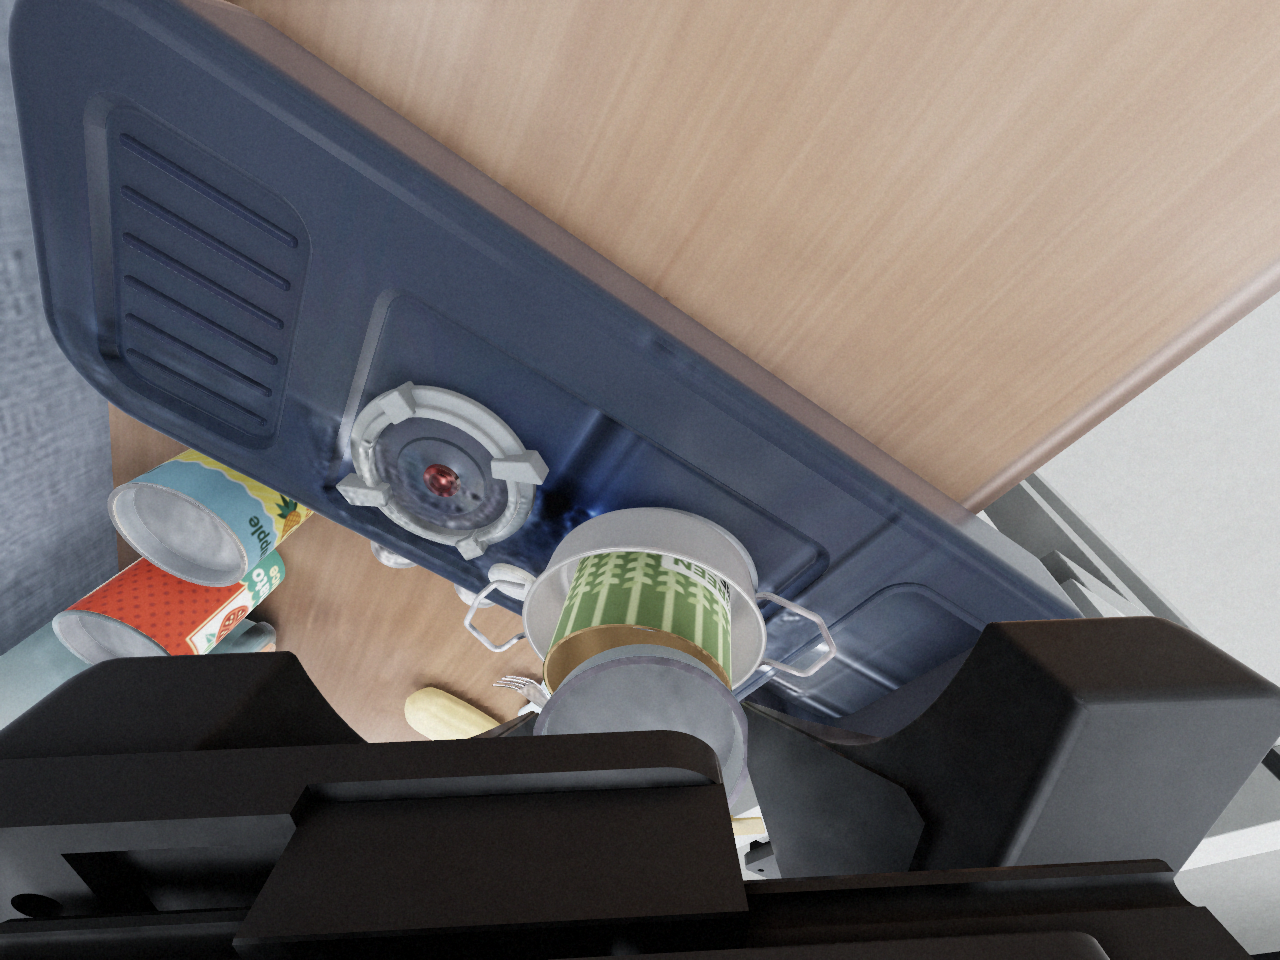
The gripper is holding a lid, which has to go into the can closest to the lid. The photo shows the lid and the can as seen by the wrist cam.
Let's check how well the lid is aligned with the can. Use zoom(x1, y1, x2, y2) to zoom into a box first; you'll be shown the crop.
zoom(500, 480, 840, 820)
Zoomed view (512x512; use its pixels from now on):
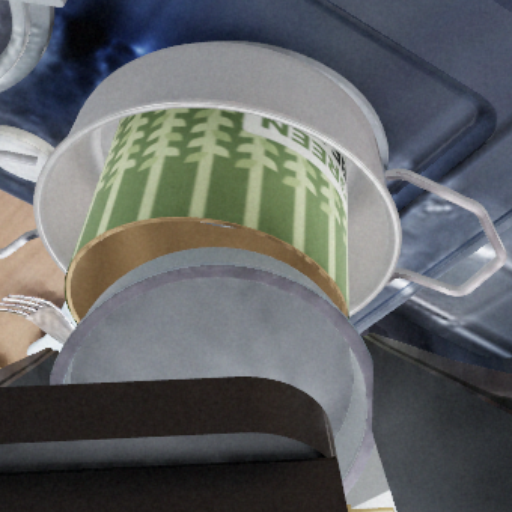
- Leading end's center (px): [212, 376]
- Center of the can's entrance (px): [203, 313]
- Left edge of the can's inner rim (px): [69, 290]
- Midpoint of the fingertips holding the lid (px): [205, 359]
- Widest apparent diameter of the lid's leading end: 289 px
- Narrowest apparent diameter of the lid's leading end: 251 px
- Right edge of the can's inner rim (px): [341, 335]
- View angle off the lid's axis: 39 degrees
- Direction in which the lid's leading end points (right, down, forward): [-0.03, -0.20, 0.98]
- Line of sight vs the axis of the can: 57 degrees
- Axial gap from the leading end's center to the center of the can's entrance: 14.2 mm
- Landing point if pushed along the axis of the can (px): [220, 314]
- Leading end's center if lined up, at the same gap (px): [194, 375]
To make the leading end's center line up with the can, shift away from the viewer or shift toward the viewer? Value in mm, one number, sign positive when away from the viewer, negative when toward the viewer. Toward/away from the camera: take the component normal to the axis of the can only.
0.7
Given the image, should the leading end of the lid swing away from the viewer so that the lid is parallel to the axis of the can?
No
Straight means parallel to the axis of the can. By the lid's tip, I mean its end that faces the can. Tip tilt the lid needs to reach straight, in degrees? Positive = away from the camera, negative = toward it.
-23°
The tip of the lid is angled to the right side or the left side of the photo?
It is angled to the left side.
